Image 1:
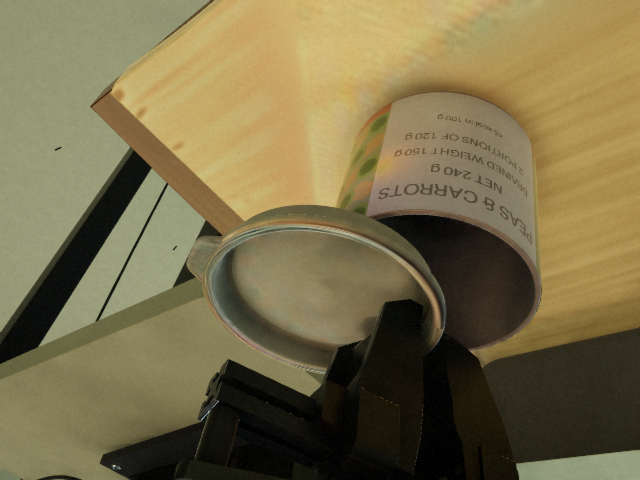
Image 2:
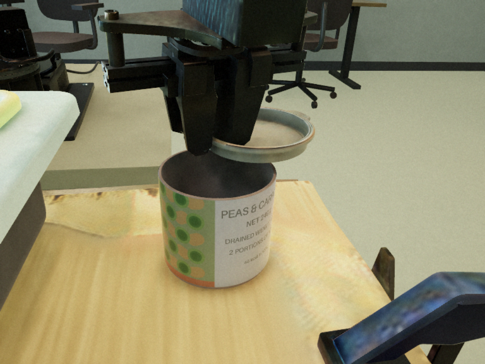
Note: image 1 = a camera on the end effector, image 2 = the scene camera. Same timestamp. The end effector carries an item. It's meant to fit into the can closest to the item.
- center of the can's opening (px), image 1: [425, 291]
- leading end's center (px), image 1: [326, 283]
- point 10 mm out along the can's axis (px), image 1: [421, 319]
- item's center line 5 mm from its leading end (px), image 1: [323, 297]
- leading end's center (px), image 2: [255, 140]
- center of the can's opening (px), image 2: [217, 169]
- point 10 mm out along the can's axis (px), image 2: [217, 152]
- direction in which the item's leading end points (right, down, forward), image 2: [-0.03, 0.87, 0.50]
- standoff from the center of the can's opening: 9 mm
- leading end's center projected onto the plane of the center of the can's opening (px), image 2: [254, 155]
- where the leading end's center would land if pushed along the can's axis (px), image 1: [333, 257]
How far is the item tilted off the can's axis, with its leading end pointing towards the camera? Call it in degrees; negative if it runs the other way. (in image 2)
-1
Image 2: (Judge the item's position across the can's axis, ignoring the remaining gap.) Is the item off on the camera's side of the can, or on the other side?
the other side
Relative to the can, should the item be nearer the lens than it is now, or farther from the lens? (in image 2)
Nearer
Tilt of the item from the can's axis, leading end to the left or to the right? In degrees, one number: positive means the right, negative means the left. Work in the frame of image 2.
+1
